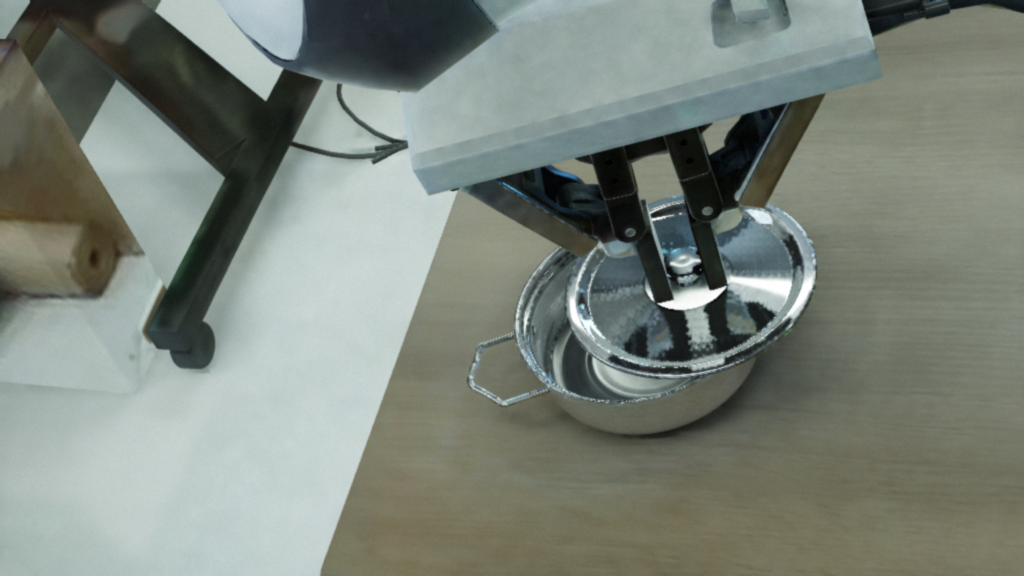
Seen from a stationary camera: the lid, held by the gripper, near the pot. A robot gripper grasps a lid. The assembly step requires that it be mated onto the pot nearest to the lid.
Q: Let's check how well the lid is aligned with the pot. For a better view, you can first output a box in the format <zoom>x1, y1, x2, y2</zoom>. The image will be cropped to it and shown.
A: <zoom>454, 6, 1024, 576</zoom>
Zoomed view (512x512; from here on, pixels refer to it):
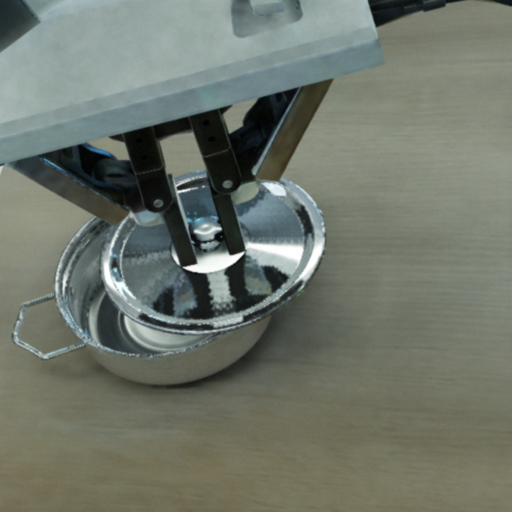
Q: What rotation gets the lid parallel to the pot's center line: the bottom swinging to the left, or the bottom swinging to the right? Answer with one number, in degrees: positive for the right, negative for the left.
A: 1
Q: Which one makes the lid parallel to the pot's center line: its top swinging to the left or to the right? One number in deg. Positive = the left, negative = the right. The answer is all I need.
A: 1
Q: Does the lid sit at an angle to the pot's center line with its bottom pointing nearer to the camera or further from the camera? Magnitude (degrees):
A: Nearer, 1°
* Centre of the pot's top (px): [163, 266]
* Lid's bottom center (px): [211, 250]
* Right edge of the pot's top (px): [274, 232]
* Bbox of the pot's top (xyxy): [53, 183, 277, 357]
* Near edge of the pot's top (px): [188, 350]
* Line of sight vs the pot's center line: 44°
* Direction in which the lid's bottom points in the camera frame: [0.25, 0.68, 0.68]
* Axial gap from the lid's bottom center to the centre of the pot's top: 1.8 mm
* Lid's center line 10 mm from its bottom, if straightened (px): [206, 234]
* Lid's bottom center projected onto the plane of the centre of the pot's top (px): [212, 252]
